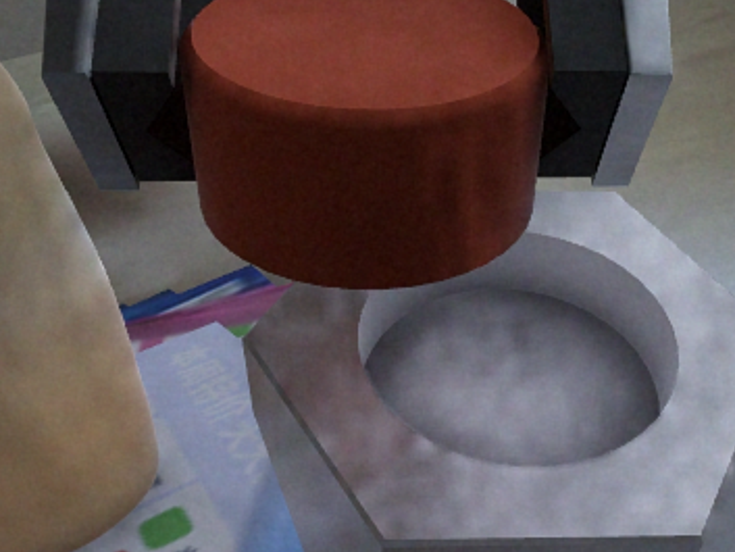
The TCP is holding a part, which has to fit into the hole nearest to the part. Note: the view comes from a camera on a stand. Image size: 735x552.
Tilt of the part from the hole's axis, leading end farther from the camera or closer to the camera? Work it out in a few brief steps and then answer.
If it were straight, the part would be seen about 52° from end-on
It's seen about 59° from end-on
Its tail end leans 59 - 52 = 7° farther from the camera, so its leading end points closer to the camera
Answer: Closer

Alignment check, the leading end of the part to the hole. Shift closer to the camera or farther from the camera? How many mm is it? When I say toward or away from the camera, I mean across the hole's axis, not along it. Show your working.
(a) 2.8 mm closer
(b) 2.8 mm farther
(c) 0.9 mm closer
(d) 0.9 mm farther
Leading end at (369, 190), hole at (518, 336)
Gap along the axis ≈ 20.8 mm
Pushed straight in, it lands at (370, 311)
Its miss has a component of 14.7 px farther from the camera
Scale that way ≈ 5.28 px/mm
Offset = 14.7 / 5.28 = 2.8 mm
Answer: a

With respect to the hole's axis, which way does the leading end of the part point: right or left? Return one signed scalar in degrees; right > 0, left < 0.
+1
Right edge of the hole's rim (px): (678, 347)
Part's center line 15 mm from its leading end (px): (367, 73)
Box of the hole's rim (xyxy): [358, 231, 678, 467]
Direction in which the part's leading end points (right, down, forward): [-0.05, 0.75, 0.66]
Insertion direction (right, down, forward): [-0.06, 0.67, 0.74]
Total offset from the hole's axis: 20.6 mm
